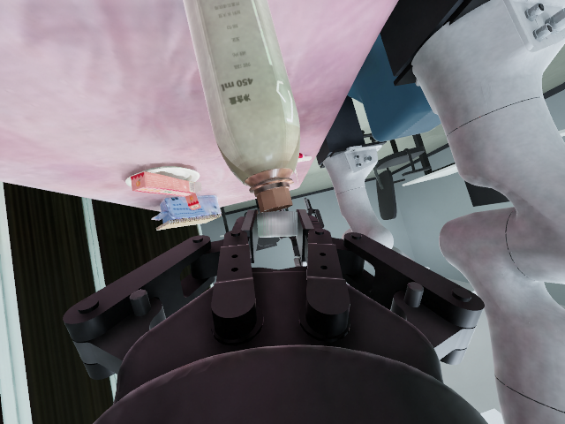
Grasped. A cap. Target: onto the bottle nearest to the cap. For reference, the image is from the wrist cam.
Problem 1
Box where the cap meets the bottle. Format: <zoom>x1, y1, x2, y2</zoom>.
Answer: <zoom>230, 140, 330, 240</zoom>
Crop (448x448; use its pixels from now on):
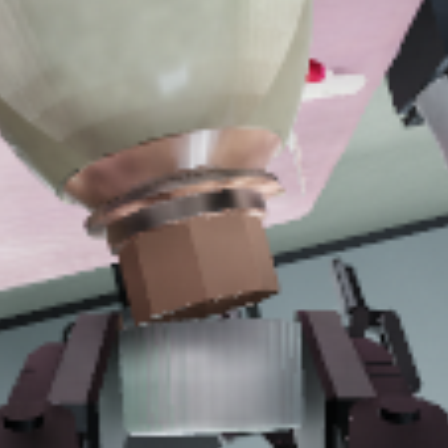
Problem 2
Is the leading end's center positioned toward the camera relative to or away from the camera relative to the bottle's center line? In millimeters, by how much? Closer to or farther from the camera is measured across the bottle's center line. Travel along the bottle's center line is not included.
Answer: Can't tell exactly from this view: somewhere between 16 mm toward and 7 mm away. I'd look again from closer, or from another side.
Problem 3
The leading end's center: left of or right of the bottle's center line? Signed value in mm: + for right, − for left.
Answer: 0
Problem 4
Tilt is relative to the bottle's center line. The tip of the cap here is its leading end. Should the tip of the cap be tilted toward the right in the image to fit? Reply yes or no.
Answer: no
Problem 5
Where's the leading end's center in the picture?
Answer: (210, 328)
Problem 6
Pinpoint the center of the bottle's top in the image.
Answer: (208, 309)
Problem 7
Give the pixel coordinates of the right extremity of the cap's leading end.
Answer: (301, 324)
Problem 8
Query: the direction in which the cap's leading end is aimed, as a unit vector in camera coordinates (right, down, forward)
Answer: [-0.04, -0.99, 0.10]
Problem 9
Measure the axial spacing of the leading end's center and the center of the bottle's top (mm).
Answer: 3 mm
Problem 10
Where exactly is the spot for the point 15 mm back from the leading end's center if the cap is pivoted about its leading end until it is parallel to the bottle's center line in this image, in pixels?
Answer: (233, 420)
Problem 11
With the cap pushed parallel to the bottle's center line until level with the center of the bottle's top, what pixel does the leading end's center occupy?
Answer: (206, 310)
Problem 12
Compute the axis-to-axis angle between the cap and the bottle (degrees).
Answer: 12 degrees
